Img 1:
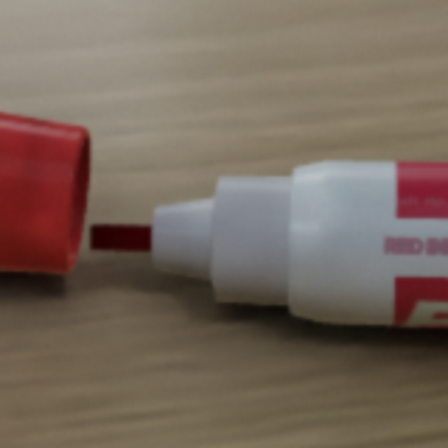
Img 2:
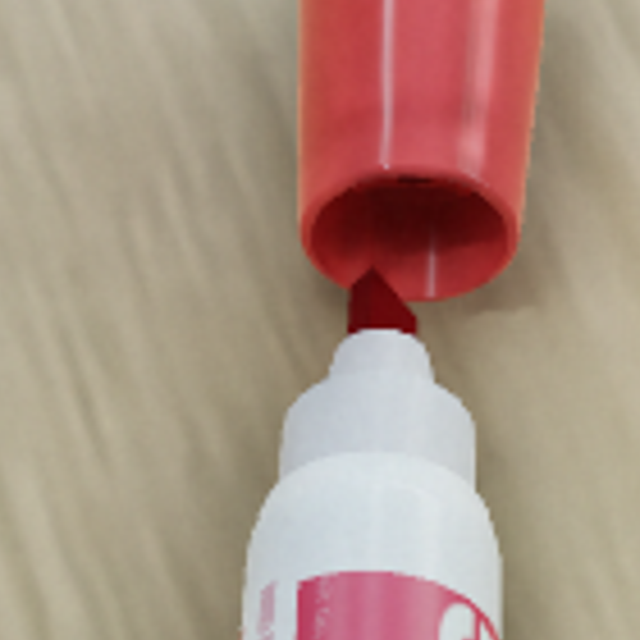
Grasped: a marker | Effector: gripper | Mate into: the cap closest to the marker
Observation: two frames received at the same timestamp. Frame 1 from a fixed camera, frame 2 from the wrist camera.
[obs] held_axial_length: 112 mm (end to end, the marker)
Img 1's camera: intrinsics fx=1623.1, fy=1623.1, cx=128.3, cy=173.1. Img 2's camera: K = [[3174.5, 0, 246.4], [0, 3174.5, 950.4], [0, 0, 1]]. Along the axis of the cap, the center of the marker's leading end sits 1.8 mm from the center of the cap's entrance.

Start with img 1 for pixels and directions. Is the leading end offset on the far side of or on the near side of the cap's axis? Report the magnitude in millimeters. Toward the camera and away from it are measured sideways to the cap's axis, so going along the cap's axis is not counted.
0 mm

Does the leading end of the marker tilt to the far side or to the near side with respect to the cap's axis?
far side

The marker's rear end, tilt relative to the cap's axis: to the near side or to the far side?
near side

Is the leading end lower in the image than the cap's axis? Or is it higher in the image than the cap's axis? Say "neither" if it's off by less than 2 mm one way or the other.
lower

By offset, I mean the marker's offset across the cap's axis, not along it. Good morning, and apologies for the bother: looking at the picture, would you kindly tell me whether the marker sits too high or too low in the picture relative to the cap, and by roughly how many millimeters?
Too low, by 4 mm

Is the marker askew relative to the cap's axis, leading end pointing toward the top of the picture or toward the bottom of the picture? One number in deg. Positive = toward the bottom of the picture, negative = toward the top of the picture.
5

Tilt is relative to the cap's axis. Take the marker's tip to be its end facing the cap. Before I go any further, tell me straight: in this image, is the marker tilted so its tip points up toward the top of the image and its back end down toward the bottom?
No
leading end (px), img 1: (92, 236)
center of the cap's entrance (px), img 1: (79, 200)
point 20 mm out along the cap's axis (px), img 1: (272, 222)
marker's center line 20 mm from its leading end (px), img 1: (286, 241)
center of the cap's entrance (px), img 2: (408, 238)
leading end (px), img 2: (375, 284)
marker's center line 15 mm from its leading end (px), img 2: (368, 453)
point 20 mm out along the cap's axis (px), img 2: (395, 486)
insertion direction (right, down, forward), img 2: [0.06, -0.91, 0.42]
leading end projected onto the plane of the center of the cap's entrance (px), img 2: (376, 262)
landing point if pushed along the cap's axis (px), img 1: (75, 234)

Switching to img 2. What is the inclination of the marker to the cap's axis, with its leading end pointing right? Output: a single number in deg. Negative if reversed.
-1
